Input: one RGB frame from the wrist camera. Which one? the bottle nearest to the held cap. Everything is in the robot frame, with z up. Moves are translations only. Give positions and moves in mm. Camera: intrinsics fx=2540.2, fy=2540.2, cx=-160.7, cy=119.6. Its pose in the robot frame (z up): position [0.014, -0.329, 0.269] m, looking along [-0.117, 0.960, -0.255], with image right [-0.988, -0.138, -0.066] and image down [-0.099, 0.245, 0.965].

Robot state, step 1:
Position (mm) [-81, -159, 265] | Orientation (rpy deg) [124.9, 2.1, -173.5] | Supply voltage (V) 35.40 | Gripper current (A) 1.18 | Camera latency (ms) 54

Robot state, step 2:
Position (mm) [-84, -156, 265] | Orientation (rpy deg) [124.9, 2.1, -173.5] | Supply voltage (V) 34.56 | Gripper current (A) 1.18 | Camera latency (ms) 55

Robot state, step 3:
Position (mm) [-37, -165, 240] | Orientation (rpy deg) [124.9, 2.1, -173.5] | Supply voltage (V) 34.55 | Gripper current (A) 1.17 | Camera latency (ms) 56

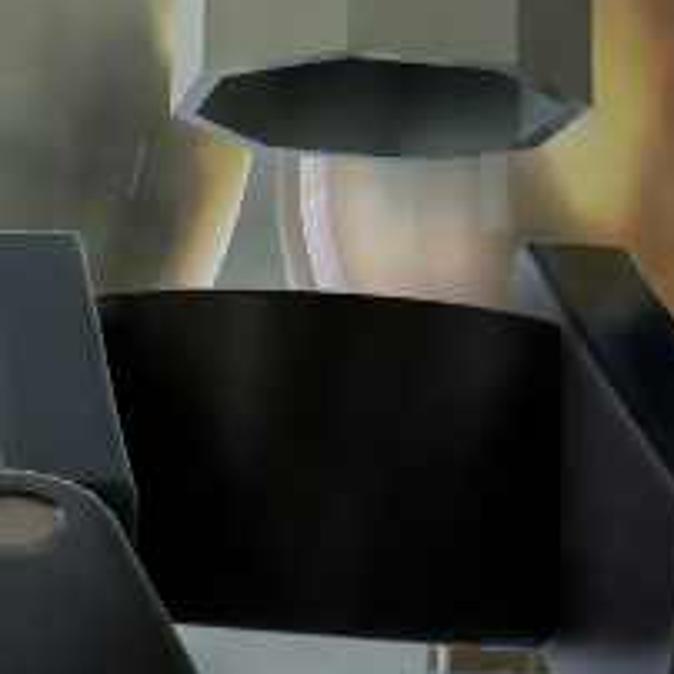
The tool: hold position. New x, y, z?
[-37, -165, 240]

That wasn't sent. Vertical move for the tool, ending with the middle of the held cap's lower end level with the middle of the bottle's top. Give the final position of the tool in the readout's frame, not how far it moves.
[-37, -165, 229]

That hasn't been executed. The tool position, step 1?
[-81, -159, 265]
